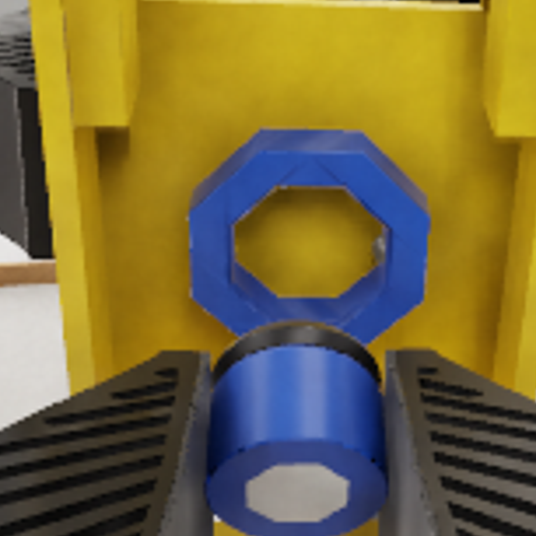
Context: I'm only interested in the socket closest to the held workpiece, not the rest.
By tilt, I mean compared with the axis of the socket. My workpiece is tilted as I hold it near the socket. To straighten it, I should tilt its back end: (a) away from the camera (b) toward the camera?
b
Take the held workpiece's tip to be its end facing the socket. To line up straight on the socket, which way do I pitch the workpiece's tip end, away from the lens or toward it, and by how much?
Away from the lens, 15°
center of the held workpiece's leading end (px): (296, 368)
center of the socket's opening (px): (308, 259)
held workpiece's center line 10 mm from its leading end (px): (296, 430)
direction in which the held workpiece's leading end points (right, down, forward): [-0.06, -0.72, 0.69]
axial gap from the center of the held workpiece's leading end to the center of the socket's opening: 29 mm
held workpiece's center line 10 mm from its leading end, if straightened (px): (296, 415)
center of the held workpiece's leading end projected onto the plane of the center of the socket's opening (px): (295, 256)
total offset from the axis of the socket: 2 mm
